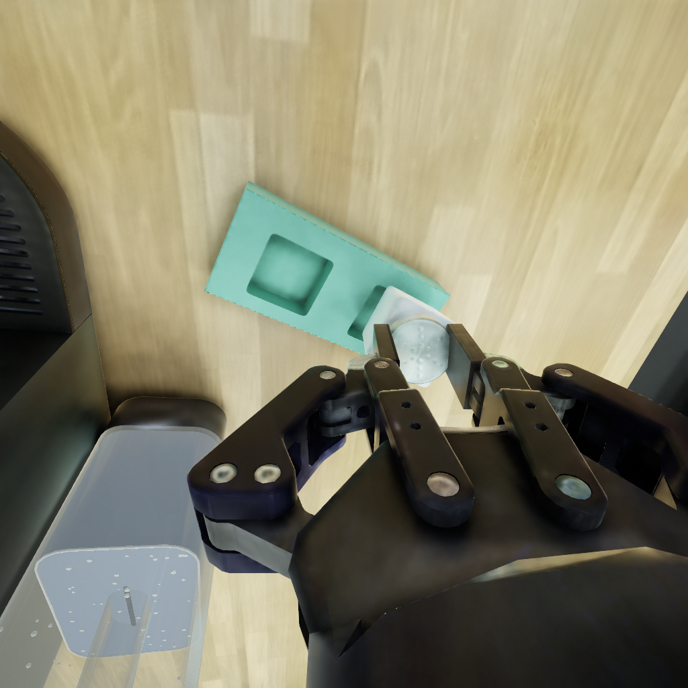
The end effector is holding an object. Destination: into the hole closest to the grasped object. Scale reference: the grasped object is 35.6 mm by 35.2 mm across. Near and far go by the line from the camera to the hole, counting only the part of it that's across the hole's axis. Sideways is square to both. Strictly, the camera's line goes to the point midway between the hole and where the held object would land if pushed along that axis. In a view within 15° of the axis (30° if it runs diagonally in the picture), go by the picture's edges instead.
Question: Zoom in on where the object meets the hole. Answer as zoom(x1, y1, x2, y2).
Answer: zoom(300, 210, 530, 440)
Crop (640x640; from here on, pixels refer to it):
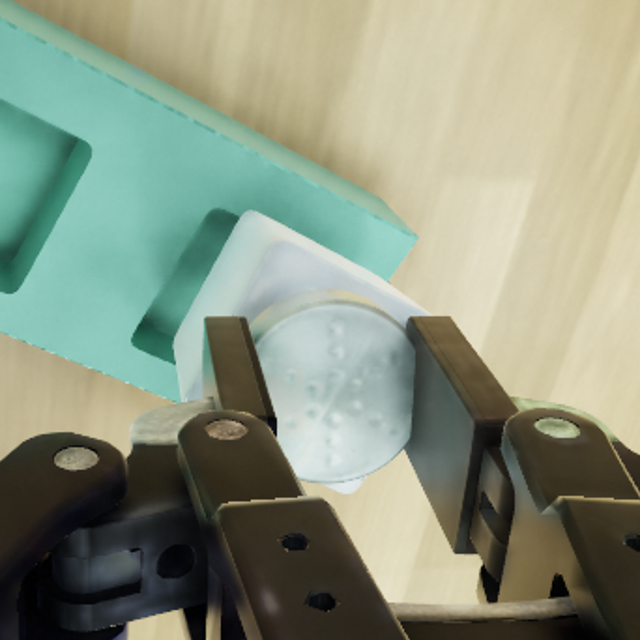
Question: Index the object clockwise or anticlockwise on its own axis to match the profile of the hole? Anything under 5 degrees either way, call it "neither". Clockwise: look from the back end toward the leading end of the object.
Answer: neither
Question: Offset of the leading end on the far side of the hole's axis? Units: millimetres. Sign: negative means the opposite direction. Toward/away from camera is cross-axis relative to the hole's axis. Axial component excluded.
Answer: -0.4
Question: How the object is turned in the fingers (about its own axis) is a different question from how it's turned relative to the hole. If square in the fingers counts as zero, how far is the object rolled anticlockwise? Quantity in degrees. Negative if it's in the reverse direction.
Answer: -28
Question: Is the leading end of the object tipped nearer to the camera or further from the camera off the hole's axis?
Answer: Further
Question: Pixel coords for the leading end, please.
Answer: (277, 313)
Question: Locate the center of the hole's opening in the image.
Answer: (239, 308)
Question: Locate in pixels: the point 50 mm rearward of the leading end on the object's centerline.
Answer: (315, 371)
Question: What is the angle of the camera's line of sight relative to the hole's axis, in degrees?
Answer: 32 degrees
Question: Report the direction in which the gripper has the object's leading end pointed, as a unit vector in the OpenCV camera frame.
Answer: [0.01, -0.25, 0.97]
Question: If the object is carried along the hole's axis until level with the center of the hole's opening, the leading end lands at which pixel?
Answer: (264, 292)
